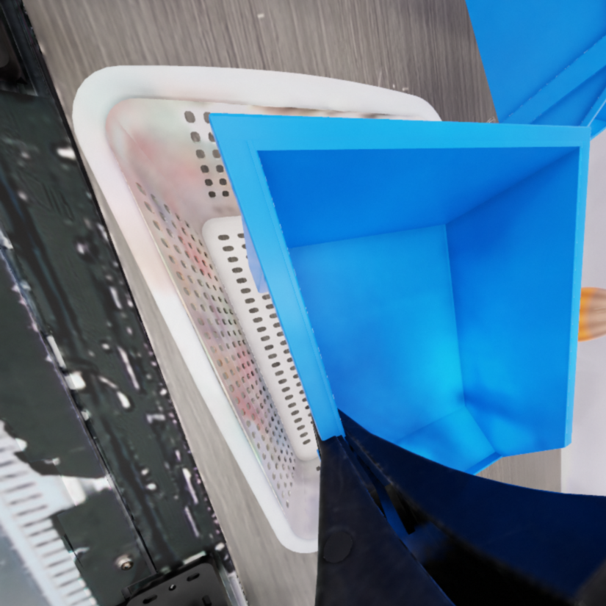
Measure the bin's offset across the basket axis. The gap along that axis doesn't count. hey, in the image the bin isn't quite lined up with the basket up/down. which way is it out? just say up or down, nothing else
down

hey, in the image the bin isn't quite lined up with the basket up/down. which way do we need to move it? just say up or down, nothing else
up

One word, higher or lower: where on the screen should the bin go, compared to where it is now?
higher

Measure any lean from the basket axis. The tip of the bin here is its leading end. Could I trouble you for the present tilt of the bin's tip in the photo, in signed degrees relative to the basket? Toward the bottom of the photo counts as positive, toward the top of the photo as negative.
-5°

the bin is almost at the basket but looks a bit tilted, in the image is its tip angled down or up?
its tip is angled up.

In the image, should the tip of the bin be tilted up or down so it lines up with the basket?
down

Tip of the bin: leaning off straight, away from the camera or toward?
Away

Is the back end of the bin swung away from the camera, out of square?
No

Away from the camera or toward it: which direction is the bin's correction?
Toward the camera.
